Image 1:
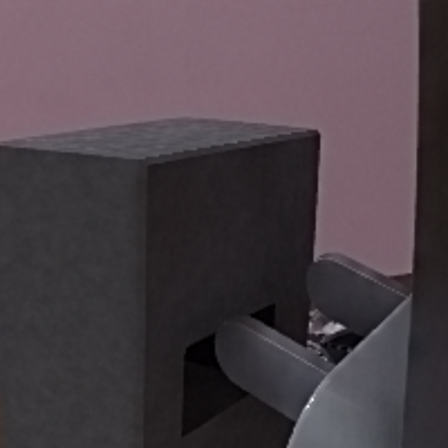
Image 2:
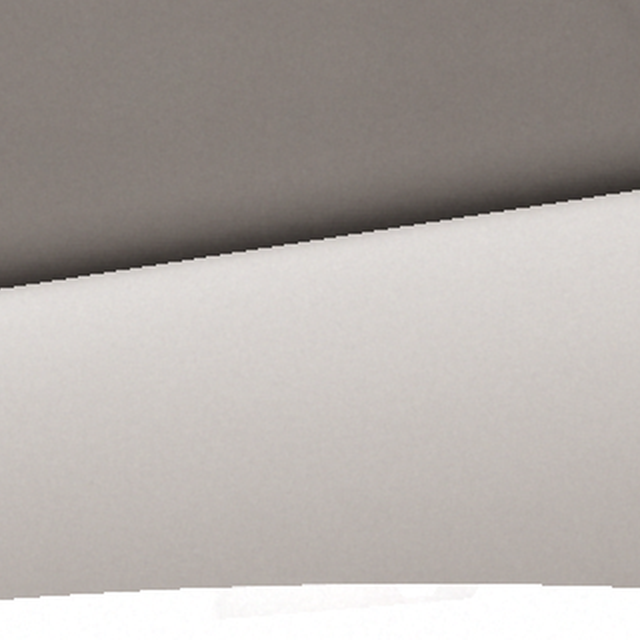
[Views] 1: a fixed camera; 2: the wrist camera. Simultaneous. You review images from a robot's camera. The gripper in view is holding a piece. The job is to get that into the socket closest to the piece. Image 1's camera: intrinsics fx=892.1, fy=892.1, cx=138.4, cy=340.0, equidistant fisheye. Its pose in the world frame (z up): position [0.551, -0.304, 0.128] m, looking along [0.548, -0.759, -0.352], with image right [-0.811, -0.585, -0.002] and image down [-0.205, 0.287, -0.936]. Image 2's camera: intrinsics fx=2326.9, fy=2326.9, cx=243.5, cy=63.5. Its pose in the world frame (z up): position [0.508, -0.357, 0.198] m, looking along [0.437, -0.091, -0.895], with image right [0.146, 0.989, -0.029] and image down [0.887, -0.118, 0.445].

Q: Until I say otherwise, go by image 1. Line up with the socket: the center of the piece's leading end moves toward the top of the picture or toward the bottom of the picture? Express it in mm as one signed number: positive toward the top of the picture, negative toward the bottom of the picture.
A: -5.8
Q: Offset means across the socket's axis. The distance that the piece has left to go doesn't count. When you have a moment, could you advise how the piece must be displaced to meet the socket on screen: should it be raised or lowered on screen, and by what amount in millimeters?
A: Lowered, 5.8 mm
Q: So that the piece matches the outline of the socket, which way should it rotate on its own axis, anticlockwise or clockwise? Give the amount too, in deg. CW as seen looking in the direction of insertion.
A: Clockwise, 15.6°
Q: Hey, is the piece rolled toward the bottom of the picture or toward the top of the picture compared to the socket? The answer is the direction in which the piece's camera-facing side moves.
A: Down
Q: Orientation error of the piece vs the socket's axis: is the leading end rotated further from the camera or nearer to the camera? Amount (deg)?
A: Further, 1.4°
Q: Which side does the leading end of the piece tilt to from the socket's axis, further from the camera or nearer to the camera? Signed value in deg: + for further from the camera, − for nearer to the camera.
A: 1.4
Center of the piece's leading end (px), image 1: [265, 304]
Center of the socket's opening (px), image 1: [231, 366]
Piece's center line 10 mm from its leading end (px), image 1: [364, 352]
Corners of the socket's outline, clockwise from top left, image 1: [184, 348], [275, 301], [270, 380], [181, 438]
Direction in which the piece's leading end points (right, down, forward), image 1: [-0.73, -0.41, 0.55]
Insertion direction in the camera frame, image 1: [-0.81, -0.20, 0.55]
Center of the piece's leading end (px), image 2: [291, 603]
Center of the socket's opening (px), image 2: [330, 562]
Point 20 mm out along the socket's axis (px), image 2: [278, 241]
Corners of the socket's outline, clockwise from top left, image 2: [192, 529], [473, 504], [479, 598], [181, 623]
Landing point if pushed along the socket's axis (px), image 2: [296, 635]
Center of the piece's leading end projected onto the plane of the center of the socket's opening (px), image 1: [244, 299]
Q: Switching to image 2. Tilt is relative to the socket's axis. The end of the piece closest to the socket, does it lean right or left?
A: It leans left.
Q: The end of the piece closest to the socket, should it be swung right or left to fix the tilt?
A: It should be swung right.
